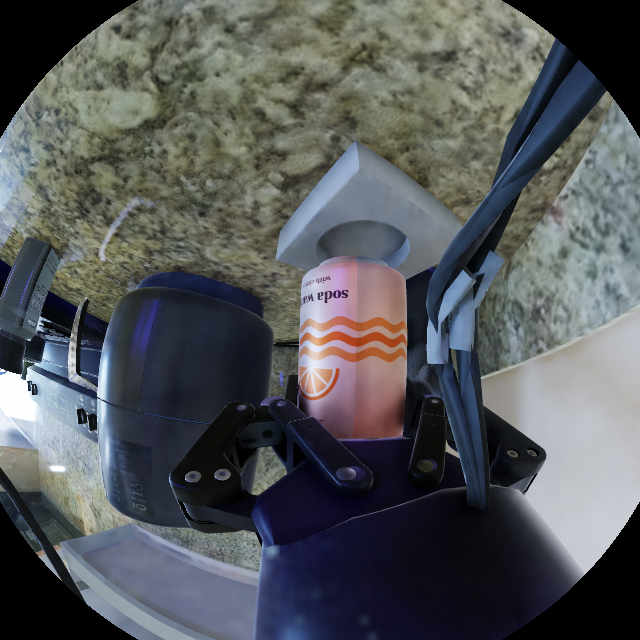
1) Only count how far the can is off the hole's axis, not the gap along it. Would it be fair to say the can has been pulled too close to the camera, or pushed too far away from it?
pulled
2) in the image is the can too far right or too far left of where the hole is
too far left
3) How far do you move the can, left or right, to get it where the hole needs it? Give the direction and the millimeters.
7 mm right
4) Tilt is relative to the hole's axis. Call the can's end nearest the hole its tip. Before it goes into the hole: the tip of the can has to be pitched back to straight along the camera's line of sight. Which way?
Away from the lens
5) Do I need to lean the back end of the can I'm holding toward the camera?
Yes.
